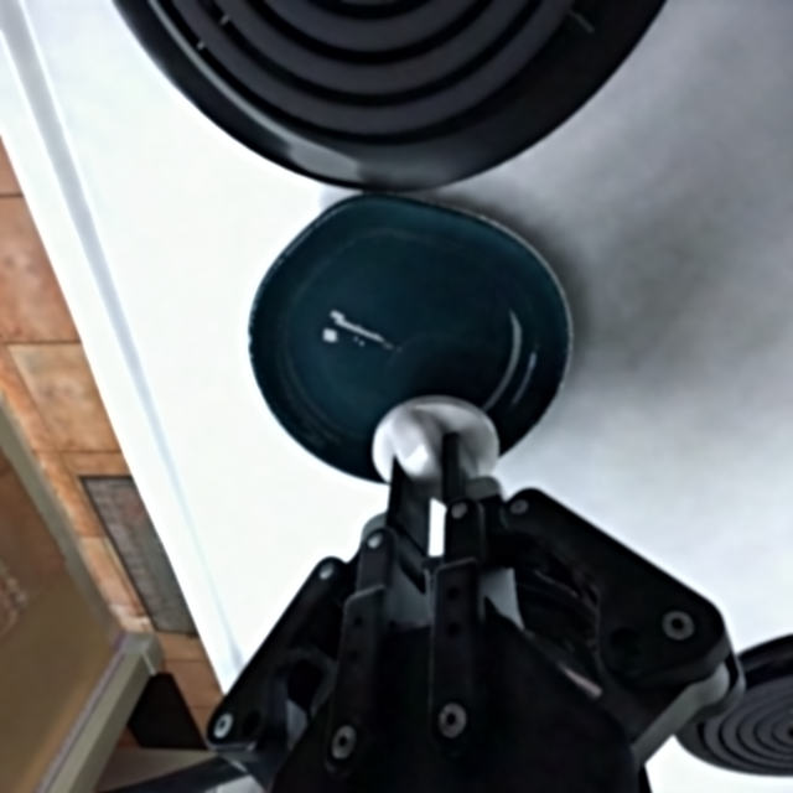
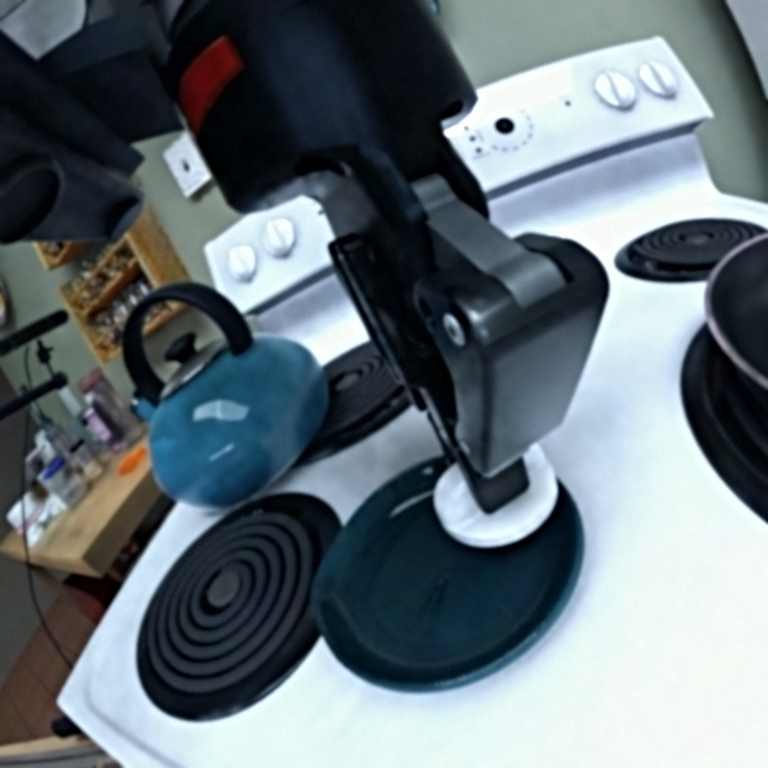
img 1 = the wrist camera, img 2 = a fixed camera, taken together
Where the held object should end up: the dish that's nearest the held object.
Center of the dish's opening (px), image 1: (405, 365)
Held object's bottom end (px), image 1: (435, 446)
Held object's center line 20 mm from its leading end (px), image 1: (436, 480)
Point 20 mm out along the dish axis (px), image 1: (403, 389)
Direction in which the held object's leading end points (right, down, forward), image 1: [0.05, -0.56, 0.83]
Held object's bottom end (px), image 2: (497, 496)
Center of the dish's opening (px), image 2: (432, 548)
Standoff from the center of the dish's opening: 10.5 mm
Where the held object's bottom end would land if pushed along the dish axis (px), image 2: (503, 511)
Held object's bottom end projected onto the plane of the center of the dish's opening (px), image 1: (435, 432)
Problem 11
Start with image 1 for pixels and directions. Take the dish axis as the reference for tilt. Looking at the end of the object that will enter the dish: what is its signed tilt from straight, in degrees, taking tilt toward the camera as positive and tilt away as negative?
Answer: 4°
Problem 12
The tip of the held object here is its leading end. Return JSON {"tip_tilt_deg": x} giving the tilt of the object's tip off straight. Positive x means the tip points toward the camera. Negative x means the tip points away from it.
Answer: {"tip_tilt_deg": 4}
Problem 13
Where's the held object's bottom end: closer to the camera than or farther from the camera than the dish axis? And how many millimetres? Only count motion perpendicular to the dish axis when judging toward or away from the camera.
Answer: Farther, 32.1 mm
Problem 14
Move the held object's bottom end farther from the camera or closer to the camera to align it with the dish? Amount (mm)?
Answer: Closer, 32.1 mm
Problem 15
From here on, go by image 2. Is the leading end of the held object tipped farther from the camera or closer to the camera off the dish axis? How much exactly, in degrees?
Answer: Farther, 2°
